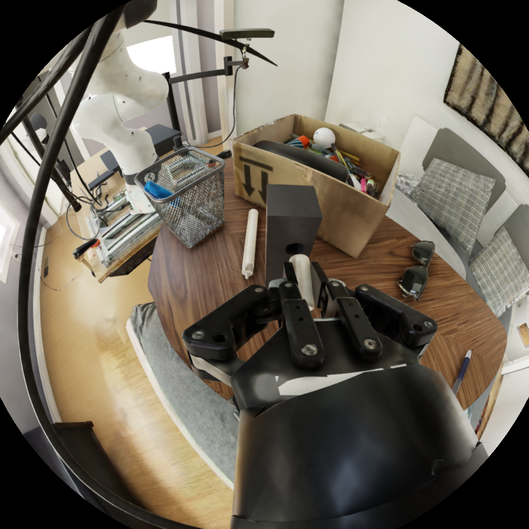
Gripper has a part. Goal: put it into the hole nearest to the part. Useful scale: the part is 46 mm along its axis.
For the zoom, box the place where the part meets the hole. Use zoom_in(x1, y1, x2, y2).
zoom_in(240, 210, 340, 310)
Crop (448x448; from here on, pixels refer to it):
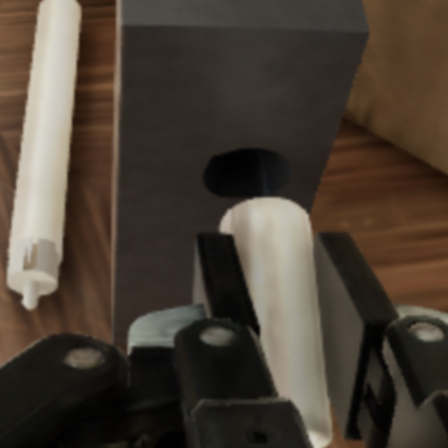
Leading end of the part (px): (262, 218)
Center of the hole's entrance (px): (246, 174)
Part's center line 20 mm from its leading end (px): (271, 311)
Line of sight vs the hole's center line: 54°
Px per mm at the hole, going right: 4.8
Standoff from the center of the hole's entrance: 13.8 mm
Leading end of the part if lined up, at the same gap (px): (251, 231)
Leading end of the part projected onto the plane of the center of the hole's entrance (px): (256, 161)
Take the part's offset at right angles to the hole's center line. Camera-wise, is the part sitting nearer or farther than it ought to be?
nearer
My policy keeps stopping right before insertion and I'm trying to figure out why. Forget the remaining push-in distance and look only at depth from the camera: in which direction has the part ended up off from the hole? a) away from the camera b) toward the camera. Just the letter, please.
b
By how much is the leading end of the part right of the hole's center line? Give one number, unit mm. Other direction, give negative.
+2.4
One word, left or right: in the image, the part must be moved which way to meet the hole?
left
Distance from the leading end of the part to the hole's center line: 4.7 mm
